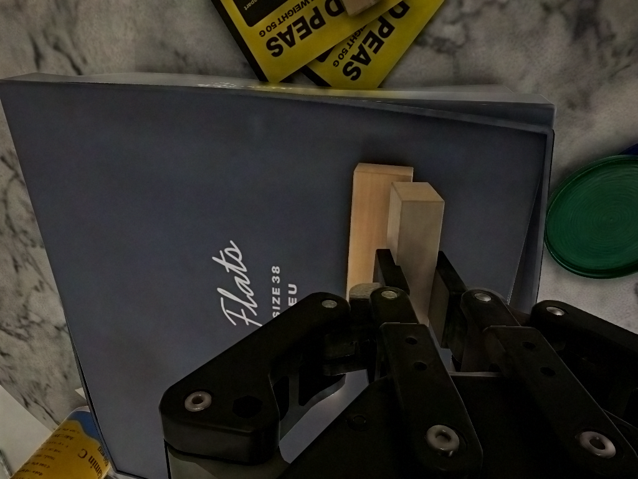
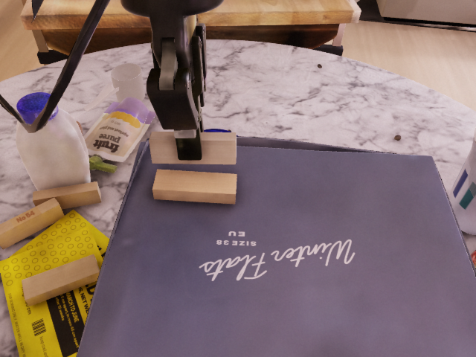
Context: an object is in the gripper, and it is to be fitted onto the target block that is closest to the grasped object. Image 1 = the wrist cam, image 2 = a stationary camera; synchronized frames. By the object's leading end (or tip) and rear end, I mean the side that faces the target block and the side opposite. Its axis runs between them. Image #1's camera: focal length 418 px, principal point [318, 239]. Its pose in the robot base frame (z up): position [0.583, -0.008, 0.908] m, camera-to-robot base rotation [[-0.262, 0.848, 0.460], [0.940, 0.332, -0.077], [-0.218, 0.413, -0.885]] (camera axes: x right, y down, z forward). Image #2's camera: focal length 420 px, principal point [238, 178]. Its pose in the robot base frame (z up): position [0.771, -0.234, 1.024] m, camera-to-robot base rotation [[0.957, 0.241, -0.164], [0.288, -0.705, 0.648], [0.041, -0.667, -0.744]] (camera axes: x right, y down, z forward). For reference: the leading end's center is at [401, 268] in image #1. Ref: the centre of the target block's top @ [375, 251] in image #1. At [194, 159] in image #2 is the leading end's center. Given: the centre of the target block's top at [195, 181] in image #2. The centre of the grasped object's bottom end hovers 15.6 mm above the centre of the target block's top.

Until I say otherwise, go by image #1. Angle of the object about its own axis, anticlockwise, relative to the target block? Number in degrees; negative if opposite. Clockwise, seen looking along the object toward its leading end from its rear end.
1
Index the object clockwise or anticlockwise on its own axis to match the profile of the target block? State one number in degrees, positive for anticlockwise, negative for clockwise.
-1
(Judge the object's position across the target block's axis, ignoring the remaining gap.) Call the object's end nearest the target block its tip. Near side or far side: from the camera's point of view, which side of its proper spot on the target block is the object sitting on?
Near side
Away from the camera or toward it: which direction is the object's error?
Toward the camera.
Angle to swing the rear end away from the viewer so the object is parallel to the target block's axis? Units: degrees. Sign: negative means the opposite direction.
3
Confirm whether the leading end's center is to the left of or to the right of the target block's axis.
Right
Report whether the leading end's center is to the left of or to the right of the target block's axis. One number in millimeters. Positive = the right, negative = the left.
12
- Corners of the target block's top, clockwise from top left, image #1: [352, 169], [413, 175], [395, 322], [344, 314]
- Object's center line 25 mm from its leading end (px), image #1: [412, 298]
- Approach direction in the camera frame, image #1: [0.22, -0.41, 0.88]
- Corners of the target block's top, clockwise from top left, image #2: [156, 168], [237, 173], [235, 194], [151, 189]
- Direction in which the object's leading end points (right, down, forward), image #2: [0.00, 0.80, 0.60]
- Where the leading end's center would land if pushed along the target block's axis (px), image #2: [195, 171]
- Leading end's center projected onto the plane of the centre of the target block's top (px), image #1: [402, 252]
